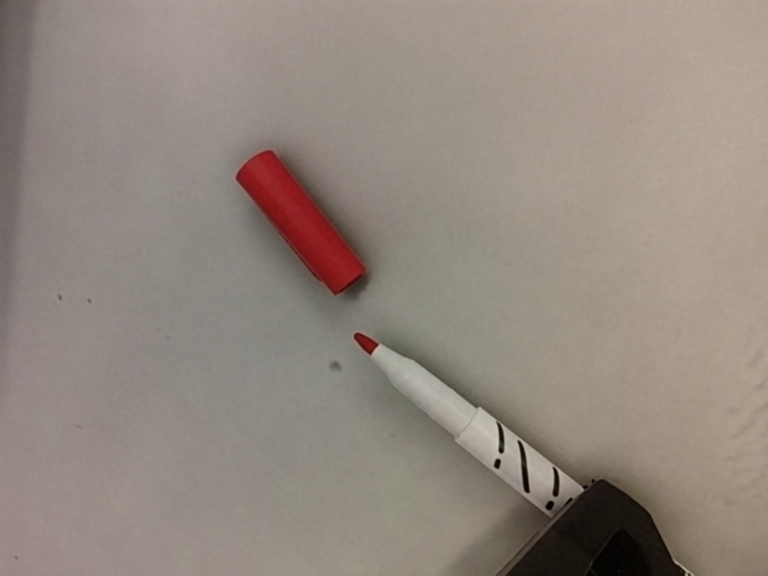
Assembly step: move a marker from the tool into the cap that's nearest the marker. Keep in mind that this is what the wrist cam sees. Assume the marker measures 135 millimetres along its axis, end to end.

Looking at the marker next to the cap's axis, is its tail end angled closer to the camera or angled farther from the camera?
Closer
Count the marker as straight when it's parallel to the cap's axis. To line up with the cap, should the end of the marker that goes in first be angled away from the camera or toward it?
toward
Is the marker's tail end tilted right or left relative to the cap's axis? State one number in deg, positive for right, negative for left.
+12
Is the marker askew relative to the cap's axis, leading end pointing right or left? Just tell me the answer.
Left
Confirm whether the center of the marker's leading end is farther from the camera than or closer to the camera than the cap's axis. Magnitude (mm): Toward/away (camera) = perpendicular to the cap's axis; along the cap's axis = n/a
Unclear from this view: somewhere between 19.0 mm closer and 0.0 mm. A closer look or another angle would help.
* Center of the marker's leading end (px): [354, 334]
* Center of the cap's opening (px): [351, 283]
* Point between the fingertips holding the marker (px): [606, 518]
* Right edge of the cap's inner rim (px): [365, 271]
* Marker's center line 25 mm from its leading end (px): [433, 396]
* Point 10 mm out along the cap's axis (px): [375, 312]
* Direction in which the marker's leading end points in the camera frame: [-0.78, -0.61, 0.14]
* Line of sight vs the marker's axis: 83°
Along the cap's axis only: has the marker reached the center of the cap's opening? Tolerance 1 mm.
No
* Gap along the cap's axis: 10.7 mm
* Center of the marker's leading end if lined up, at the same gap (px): [377, 314]
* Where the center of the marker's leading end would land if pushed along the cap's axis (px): [327, 301]
